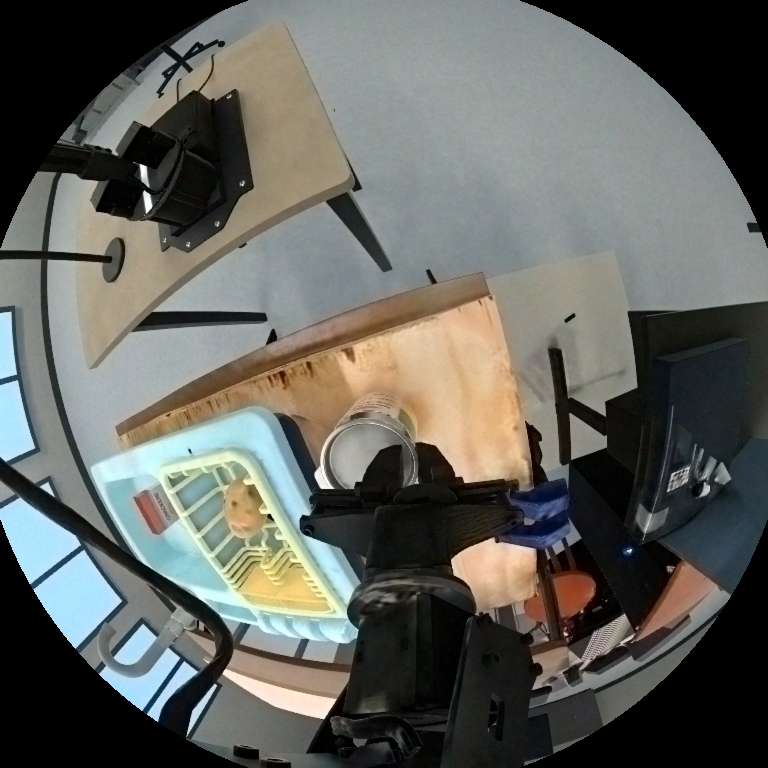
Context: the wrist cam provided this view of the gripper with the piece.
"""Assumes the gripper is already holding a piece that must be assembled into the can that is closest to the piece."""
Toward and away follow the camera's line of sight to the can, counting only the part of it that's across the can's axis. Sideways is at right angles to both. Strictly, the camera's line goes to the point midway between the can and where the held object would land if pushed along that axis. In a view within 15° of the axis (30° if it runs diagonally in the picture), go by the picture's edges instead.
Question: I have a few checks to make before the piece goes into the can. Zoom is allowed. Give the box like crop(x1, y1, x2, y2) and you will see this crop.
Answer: crop(290, 380, 440, 530)
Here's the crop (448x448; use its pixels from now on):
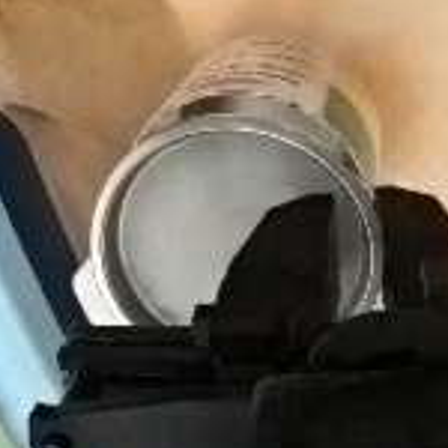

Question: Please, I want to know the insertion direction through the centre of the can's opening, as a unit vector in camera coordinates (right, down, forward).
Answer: [0.14, -0.20, 0.97]

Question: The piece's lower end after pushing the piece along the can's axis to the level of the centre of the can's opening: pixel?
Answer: [248, 219]

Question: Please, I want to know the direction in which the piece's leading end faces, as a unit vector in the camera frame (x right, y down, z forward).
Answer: [0.08, -0.12, 0.99]

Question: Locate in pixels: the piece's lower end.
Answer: [239, 243]

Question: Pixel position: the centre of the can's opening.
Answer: [242, 213]

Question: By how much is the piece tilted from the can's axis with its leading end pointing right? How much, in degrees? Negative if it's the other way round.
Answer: -1.1

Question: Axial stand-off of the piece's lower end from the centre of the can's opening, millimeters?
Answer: 12.0 mm

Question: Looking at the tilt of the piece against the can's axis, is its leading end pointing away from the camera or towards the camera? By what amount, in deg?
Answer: 5.9 degrees away

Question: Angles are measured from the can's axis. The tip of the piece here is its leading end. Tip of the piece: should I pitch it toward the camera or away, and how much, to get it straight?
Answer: Toward, 5.9°

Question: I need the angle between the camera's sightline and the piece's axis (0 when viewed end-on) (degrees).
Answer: 23.8

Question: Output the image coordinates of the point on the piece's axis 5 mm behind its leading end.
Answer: [235, 252]
